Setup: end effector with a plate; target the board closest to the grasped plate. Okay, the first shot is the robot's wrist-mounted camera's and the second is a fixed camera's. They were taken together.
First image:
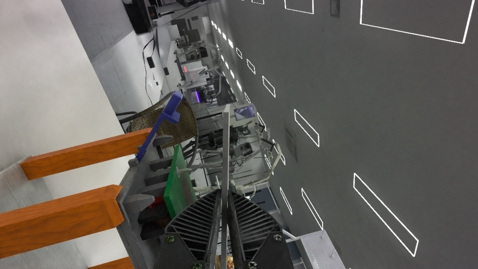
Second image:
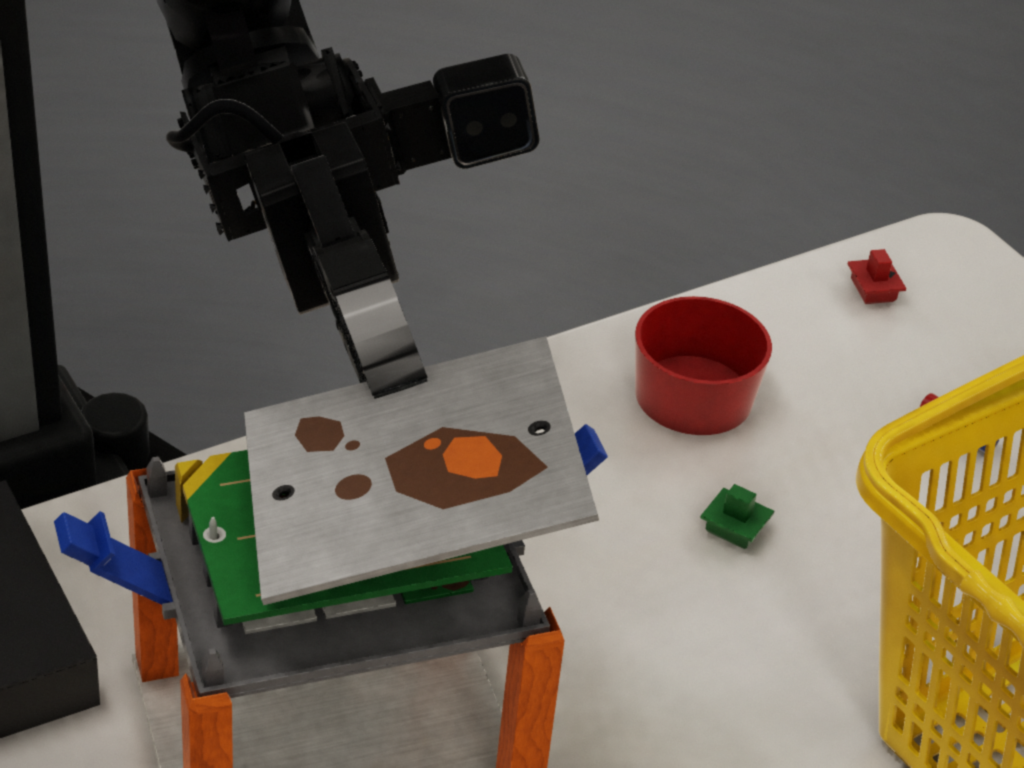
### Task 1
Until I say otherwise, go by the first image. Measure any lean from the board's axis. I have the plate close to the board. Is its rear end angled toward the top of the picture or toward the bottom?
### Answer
Bottom
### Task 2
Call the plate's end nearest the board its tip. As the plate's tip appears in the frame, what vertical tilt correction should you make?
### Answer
Tip tilted down
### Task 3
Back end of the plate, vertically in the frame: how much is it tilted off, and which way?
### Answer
15.5°, down
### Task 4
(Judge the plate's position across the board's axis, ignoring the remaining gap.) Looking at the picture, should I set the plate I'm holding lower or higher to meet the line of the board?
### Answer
lower
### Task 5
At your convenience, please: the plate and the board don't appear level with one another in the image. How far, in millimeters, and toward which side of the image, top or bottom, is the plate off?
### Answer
Toward the top, 30.8 mm
